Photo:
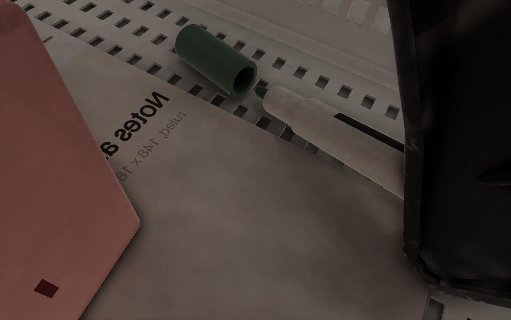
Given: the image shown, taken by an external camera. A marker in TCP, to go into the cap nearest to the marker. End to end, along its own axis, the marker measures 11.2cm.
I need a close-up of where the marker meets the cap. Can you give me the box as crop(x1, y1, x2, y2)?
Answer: crop(190, 30, 320, 160)
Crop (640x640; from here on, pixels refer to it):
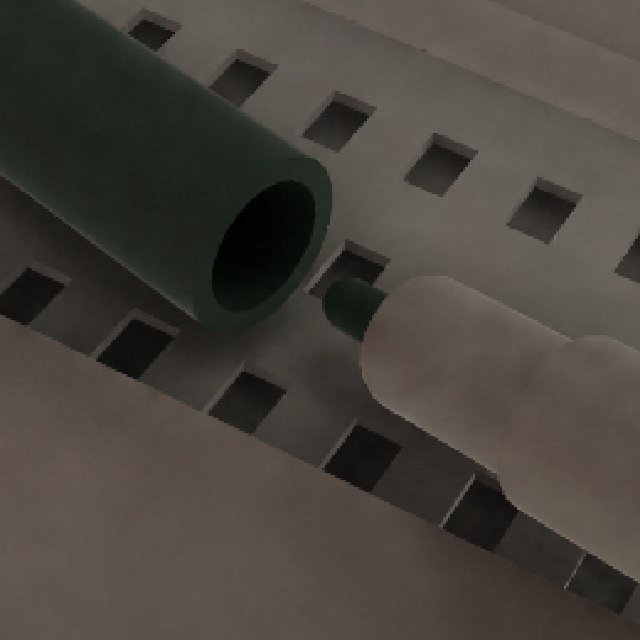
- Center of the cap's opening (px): (264, 247)
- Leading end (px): (335, 297)
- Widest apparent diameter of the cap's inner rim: 148 px
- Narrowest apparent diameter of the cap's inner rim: 78 px
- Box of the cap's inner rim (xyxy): [211, 179, 315, 311]
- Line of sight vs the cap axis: 58°
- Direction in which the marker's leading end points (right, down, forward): [-0.63, -0.48, 0.61]
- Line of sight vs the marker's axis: 46°
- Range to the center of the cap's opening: 11.4 cm
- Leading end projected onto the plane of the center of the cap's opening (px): (303, 274)
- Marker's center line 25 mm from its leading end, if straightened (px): (604, 486)
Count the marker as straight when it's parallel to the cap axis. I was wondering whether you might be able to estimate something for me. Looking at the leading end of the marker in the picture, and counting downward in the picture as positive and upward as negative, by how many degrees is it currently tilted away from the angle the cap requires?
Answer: +4°
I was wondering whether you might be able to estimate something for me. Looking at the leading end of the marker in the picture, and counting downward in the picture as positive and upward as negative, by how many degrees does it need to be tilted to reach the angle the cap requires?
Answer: -4°
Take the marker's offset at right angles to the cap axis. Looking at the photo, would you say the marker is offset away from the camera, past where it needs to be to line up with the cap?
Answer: Yes
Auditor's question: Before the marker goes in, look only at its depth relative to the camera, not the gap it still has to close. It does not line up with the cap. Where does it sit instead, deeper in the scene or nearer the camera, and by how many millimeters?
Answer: Deeper in the scene, 7 mm
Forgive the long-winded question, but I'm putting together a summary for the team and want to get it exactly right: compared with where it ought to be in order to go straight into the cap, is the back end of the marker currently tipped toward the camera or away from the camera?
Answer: Toward
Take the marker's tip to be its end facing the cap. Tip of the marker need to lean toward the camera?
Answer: Yes
